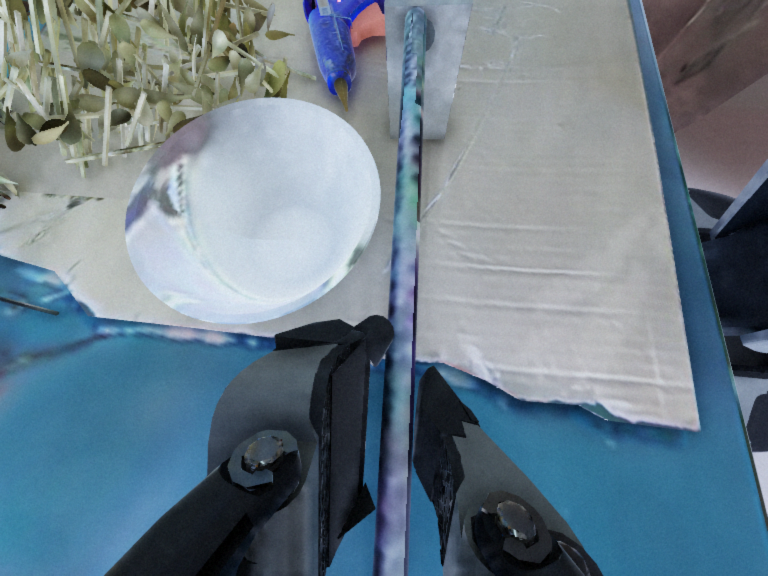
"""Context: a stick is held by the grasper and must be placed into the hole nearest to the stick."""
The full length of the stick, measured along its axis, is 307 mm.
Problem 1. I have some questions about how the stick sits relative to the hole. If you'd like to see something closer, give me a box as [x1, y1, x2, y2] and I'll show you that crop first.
[360, 0, 460, 100]
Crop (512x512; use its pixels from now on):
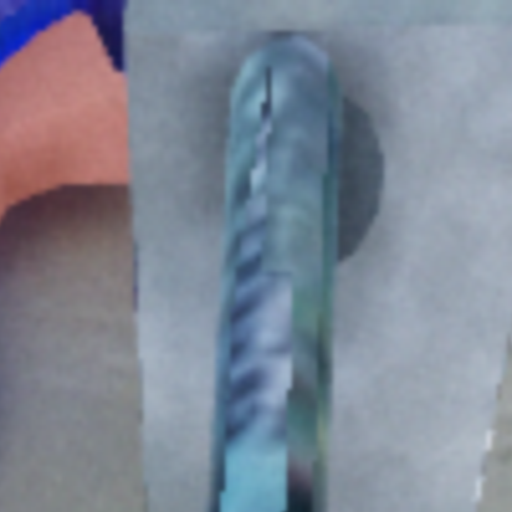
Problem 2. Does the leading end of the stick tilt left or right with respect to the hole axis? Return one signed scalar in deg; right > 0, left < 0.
-1
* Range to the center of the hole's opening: 17.8 cm
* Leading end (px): (285, 109)
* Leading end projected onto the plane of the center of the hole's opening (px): (286, 86)
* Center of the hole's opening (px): (306, 187)
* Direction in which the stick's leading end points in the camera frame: [0.06, -0.98, 0.18]
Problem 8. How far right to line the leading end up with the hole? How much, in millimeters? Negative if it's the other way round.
2
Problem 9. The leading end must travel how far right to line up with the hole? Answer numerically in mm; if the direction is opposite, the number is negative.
2
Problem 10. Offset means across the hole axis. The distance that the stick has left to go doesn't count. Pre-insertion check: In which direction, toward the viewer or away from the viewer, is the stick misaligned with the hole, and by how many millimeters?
Toward the viewer, 8 mm
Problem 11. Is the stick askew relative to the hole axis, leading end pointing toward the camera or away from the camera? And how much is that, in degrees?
Toward, 4°
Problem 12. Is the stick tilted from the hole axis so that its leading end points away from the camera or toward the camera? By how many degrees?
Toward, 4°
